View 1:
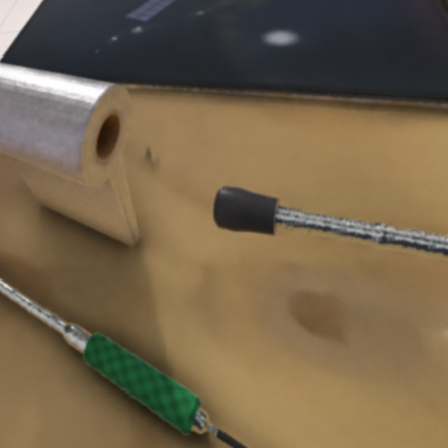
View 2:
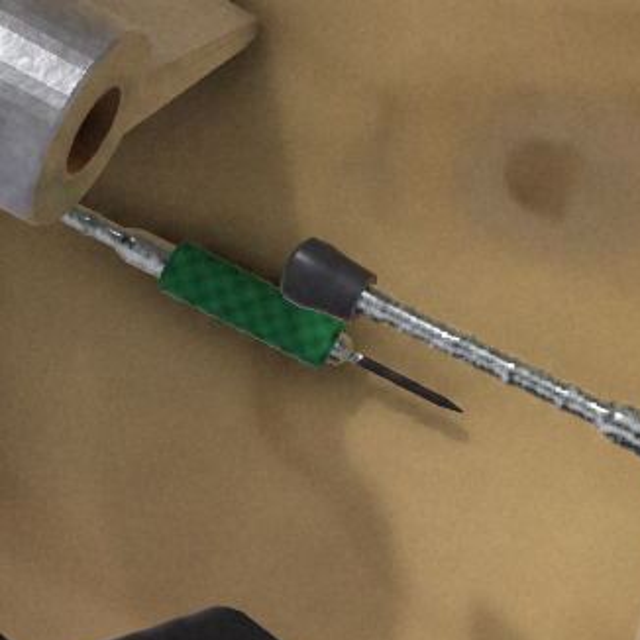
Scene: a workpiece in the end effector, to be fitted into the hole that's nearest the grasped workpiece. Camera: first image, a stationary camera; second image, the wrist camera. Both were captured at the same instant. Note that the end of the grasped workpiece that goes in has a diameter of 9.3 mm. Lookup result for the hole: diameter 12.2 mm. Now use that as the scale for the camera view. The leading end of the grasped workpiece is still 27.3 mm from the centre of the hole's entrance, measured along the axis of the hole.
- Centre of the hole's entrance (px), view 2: (94, 130)
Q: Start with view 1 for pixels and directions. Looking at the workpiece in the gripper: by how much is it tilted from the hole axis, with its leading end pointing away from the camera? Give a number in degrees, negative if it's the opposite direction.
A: 4.4
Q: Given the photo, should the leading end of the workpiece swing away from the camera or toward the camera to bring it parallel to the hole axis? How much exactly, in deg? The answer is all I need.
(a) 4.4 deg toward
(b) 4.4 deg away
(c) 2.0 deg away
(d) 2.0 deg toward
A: a
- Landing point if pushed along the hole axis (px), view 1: (101, 166)
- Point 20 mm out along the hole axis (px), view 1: (192, 160)
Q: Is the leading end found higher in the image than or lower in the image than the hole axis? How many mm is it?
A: 7.7 mm lower
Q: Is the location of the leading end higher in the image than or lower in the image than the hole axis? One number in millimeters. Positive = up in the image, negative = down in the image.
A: -7.7
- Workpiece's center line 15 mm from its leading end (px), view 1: (310, 222)
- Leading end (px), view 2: (294, 265)
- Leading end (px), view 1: (218, 206)
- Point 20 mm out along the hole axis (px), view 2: (247, 212)
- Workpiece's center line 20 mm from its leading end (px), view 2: (432, 331)
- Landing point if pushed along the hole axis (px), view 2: (94, 160)
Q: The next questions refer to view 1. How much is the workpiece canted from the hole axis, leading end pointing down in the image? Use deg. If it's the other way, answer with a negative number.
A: 10.0
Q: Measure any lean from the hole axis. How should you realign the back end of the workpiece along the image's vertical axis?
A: Tilt it down
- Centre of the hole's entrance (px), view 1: (108, 137)
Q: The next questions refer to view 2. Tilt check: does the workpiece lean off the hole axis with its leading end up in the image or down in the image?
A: Down
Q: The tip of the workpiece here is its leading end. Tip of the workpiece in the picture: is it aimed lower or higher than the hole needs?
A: lower
